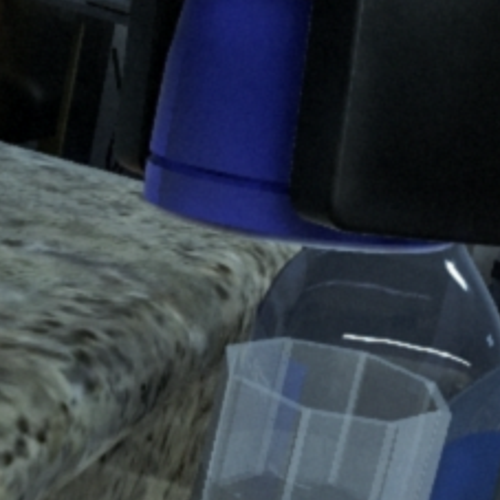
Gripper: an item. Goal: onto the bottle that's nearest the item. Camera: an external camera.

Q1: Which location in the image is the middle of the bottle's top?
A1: (337, 378)
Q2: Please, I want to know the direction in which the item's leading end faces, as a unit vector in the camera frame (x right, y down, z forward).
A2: [-0.15, 0.97, 0.19]
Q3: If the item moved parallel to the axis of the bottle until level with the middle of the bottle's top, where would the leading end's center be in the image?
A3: (267, 388)
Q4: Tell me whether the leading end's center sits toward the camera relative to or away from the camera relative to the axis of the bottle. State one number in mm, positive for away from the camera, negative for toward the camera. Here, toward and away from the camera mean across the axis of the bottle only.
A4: -8.2
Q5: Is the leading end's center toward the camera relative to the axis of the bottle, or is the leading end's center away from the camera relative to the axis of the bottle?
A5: Toward
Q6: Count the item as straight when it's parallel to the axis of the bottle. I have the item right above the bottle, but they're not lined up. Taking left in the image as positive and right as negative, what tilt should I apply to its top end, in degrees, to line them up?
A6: -6°
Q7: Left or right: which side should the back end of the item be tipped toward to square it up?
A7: Right
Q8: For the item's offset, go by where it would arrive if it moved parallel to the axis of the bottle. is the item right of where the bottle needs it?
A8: no
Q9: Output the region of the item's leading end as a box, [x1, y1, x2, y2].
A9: [141, 194, 463, 256]
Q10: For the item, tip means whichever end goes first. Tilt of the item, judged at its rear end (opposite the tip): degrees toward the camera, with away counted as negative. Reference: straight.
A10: -3°
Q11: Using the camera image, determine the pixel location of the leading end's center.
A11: (305, 223)
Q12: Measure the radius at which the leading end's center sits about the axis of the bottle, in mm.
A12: 10.7 mm
